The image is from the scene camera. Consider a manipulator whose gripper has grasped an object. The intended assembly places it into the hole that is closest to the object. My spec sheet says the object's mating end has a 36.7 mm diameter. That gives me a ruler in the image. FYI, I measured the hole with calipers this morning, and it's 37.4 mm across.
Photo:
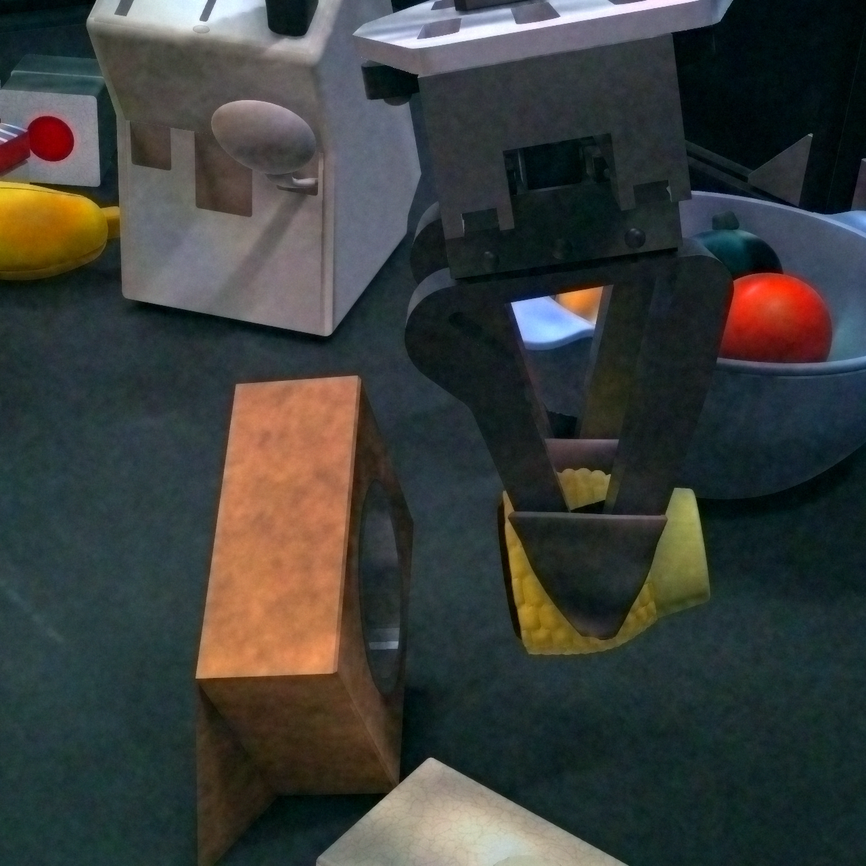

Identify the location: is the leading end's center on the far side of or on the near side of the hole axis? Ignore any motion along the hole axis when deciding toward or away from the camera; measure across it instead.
Near side
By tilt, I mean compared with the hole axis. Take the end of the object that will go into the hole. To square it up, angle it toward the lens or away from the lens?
Away from the lens
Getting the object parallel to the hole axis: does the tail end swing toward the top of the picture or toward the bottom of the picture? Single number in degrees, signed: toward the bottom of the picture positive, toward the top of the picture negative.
5
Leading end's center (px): (508, 570)
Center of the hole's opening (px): (382, 587)
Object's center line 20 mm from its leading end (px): (607, 556)
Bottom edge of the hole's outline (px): (386, 678)
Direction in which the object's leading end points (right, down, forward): [-0.98, 0.15, 0.11]
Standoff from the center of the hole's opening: 27 mm
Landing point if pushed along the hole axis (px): (376, 576)
